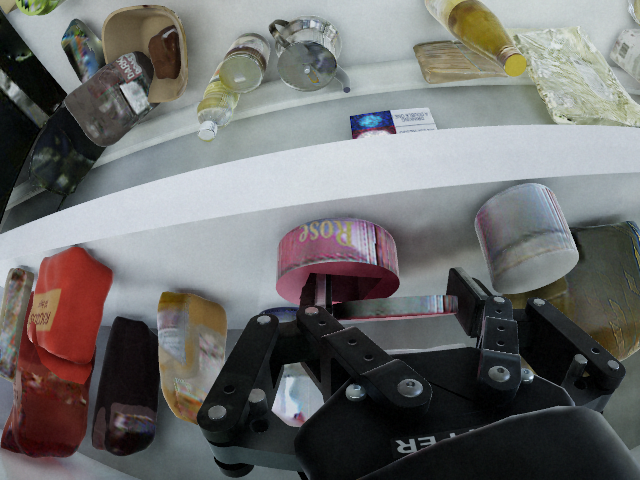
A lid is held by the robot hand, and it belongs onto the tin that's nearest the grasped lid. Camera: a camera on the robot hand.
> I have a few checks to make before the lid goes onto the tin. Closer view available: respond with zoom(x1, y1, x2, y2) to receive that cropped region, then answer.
zoom(220, 120, 570, 470)
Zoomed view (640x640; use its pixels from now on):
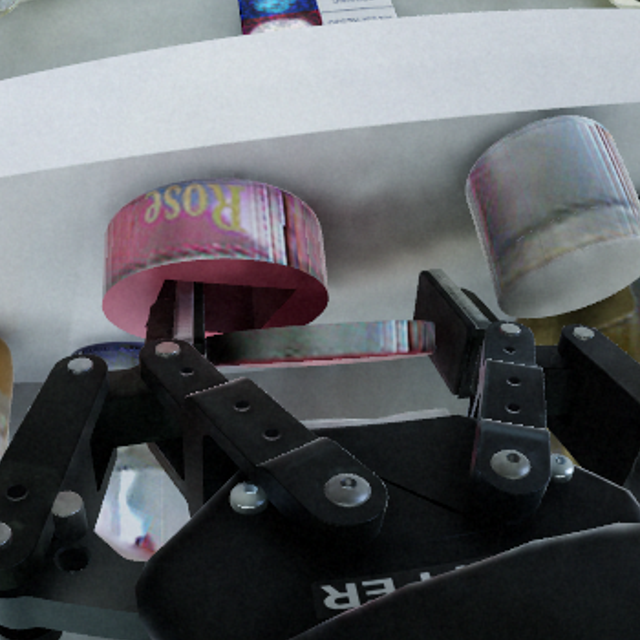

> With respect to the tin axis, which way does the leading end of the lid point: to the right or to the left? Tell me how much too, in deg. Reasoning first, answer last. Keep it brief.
Leading end at (319, 334)
10 mm back along its center line: (321, 369)
If it were straight, that would be at (323, 367)
The difference has a component of 1.3 px to the left
At about 3.53 px/mm, that's 1.3 / 3.53 = 0.4 mm
Its back end leans asin(0.4 / 10) = 2° that way, so its leading end points to the right
Answer: right, 2 degrees

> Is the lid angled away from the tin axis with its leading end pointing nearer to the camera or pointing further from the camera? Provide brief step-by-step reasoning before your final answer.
Leading end at (319, 334)
10 mm back along its center line: (321, 369)
If it were straight, that would be at (323, 367)
The difference has a component of 2.6 px further from the camera
At about 1.0 px/mm, that's 2.6 / 1.0 = 2.6 mm
Its back end leans asin(2.6 / 10) = 15° that way, so its leading end points nearer to the camera
Answer: nearer
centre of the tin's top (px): (215, 310)
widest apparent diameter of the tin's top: 228 px
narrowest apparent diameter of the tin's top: 88 px
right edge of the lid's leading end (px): (430, 326)
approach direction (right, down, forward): [-0.01, -0.85, 0.52]
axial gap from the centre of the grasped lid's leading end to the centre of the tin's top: 9.0 mm
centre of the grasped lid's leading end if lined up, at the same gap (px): (216, 339)
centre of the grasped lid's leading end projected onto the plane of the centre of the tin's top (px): (316, 305)
